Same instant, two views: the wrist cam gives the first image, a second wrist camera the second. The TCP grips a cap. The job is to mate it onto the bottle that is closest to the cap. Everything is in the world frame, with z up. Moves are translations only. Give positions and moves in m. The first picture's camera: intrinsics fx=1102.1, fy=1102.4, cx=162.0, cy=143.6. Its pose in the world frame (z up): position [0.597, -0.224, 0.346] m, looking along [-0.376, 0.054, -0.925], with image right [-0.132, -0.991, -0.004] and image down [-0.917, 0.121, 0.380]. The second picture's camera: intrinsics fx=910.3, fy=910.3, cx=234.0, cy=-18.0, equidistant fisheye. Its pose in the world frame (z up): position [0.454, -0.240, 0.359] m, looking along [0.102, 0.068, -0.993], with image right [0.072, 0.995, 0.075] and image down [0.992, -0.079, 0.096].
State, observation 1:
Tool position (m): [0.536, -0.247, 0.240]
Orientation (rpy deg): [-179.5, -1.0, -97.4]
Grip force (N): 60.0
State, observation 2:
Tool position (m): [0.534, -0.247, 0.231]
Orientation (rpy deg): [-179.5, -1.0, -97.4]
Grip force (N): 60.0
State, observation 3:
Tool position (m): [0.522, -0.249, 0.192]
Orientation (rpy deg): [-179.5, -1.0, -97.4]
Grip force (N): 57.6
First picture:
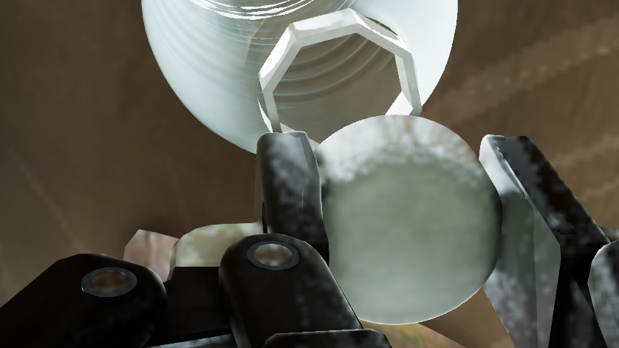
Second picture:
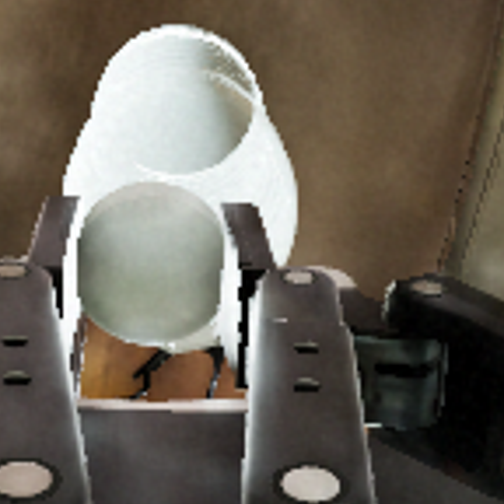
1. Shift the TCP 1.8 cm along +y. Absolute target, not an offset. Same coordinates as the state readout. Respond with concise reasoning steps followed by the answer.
Now at [0.522, -0.249, 0.192]
Move by [0.000, 0.018, 0.000]
x: 0.522 + 0.000 = 0.522
y: -0.249 + 0.018 = -0.231
z: 0.192 + 0.000 = 0.192
Answer: [0.522, -0.231, 0.192]

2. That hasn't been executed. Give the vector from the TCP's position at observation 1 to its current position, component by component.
[-0.014, -0.002, -0.048]

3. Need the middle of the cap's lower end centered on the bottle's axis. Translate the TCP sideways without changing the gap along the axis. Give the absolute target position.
[0.537, -0.244, 0.192]
